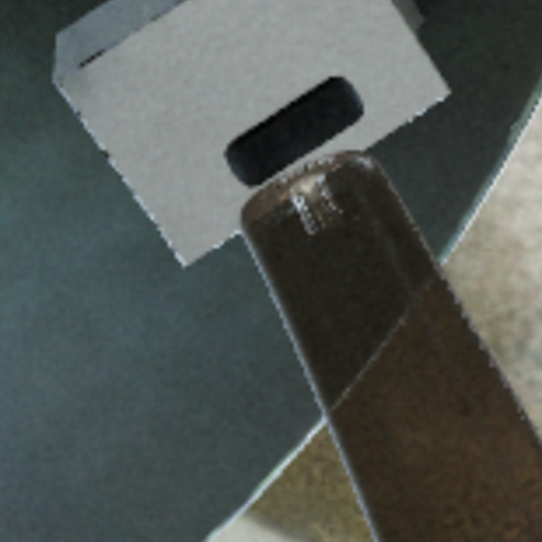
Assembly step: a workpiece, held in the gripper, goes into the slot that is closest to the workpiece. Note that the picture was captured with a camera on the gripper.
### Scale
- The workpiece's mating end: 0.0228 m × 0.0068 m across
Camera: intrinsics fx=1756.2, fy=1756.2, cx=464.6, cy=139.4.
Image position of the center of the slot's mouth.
(294, 131)
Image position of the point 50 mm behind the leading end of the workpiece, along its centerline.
(366, 304)
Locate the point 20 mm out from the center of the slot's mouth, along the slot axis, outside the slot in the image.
(309, 157)
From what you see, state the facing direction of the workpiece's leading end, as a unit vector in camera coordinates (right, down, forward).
[-0.25, -0.28, 0.93]
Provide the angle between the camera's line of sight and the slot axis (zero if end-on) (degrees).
13.7°
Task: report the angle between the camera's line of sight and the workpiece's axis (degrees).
20.3°
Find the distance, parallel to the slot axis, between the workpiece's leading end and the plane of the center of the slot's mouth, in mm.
Hard to tell from nearly end-on: roughly 21 to 52 mm. A side view would help.
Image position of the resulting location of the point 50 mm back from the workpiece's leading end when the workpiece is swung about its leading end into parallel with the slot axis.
(351, 275)
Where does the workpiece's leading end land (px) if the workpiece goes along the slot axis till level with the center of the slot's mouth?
(279, 139)
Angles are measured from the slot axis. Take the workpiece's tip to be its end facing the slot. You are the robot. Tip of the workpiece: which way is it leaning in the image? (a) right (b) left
b
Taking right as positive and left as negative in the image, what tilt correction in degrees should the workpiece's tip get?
2.2°
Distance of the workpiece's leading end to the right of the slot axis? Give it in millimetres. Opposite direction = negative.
-2.7
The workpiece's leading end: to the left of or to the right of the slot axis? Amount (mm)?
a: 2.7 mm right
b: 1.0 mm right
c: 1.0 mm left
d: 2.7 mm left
d
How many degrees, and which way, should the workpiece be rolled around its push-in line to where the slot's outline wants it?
7.4° counterclockwise.
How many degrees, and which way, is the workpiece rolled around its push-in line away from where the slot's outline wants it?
7.4° clockwise.
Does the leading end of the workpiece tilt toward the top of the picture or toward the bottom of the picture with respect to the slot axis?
Up
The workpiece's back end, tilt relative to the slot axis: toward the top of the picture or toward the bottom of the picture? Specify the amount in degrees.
Down, 4.5°
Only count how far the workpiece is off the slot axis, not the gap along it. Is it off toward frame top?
No
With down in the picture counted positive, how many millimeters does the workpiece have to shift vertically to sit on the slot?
-1.2 mm
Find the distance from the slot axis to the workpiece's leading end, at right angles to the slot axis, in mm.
2.9 mm
